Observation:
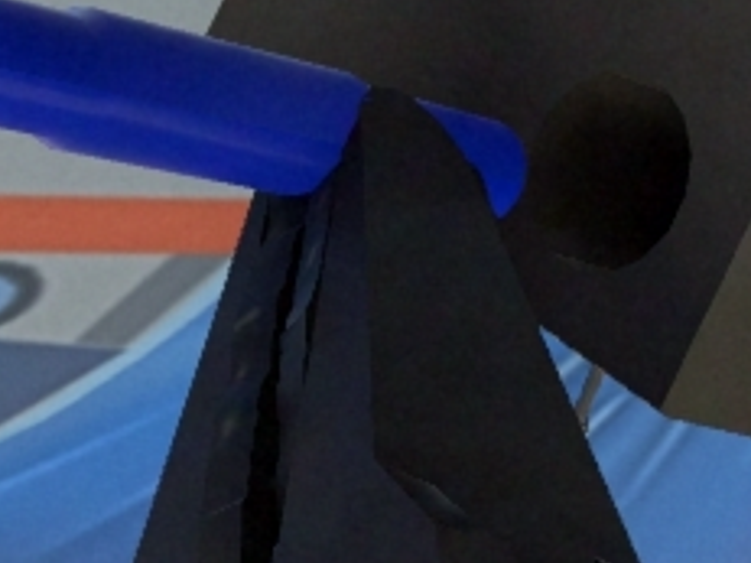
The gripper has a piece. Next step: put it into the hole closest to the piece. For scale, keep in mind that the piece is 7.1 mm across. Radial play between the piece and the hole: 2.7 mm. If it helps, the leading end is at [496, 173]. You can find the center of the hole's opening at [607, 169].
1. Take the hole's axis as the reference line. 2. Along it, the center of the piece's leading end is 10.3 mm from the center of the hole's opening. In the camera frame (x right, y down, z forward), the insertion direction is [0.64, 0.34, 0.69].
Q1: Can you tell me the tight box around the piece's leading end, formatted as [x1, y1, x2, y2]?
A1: [457, 123, 536, 224]

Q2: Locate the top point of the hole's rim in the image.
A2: [637, 71]

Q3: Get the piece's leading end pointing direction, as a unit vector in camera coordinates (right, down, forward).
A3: [0.63, 0.28, 0.73]

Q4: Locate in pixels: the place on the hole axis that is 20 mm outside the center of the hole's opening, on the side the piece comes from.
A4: [398, 98]

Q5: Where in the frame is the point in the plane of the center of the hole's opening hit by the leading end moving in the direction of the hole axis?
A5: [600, 207]

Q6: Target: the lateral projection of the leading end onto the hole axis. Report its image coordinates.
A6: [504, 134]

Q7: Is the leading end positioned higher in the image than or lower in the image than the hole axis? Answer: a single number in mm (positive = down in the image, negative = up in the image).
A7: +2

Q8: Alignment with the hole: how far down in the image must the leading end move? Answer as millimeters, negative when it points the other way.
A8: -2

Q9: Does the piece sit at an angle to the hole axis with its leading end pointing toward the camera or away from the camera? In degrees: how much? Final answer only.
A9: 3° away

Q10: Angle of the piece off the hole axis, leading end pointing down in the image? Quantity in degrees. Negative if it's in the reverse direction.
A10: -3

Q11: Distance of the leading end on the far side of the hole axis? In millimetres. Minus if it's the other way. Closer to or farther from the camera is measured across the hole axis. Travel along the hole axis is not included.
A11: 0
